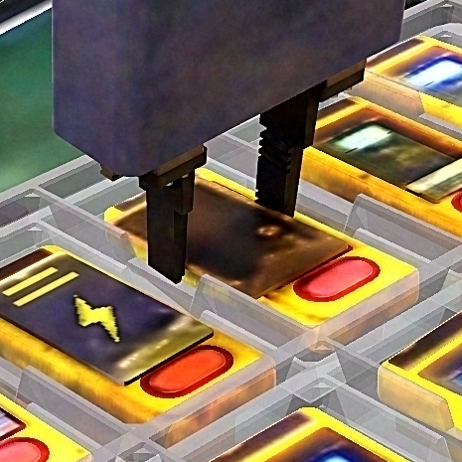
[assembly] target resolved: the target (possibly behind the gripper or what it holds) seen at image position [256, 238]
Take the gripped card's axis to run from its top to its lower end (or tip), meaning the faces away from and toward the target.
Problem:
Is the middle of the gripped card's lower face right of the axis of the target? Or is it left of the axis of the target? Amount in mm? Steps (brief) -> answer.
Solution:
Lower end at (224,237), target at (256,238)
Gap along the axis ≈ 5.3 mm
Pushed straight on, it lands at (224,248)
Its miss has a component of 32.6 px left
Scale that way ≈ 2.46 px/mm
Offset = 32.6 / 2.46 = 13.3 mm
=> left, 13.3 mm
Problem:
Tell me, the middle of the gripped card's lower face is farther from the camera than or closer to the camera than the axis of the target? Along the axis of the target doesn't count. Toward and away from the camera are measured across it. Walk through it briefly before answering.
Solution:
Lower end at (224,237), target at (256,238)
Gap along the axis ≈ 5.3 mm
Pushed straight on, it lands at (224,248)
Its miss has a component of 9.7 px closer to the camera
Scale that way ≈ 1.24 px/mm
Offset = 9.7 / 1.24 = 7.8 mm
=> closer
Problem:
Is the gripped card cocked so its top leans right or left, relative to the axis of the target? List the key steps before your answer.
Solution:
Lower end at (224,237)
10 mm back along its center line: (222,216)
If it were straight, that would be at (223,216)
The difference has a component of 0.7 px left
At about 2.49 px/mm, that's 0.7 / 2.49 = 0.3 mm
Its top leans asin(0.3 / 10) = 2° that way, so its lower end points right
=> left
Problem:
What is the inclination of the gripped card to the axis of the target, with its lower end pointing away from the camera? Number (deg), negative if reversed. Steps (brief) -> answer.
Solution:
Lower end at (224,237)
10 mm back along its center line: (222,216)
If it were straight, that would be at (223,216)
The difference has a component of 0.1 px farther from the camera
At about 1.23 px/mm, that's 0.1 / 1.23 = 0.1 mm
Its top leans asin(0.1 / 10) = 1° that way, so its lower end points closer to the camera
=> -1
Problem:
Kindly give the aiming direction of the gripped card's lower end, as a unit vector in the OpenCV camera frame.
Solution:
[0.07, 0.85, 0.53]
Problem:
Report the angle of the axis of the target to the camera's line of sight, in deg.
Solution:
60°
